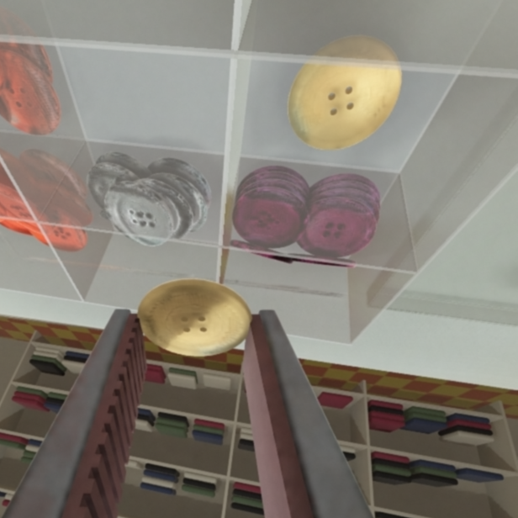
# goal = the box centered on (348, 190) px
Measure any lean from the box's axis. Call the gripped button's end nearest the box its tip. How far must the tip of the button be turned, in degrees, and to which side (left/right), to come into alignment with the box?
8 degrees, right

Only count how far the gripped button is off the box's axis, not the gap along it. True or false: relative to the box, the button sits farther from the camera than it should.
True

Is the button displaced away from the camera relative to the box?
Yes

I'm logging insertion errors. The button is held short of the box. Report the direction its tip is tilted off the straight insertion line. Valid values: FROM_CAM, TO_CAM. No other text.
FROM_CAM

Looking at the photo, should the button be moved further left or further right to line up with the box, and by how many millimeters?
Further right, 33.2 mm

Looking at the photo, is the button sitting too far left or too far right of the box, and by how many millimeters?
Too far left, 33.2 mm

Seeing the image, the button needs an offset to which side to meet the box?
The right
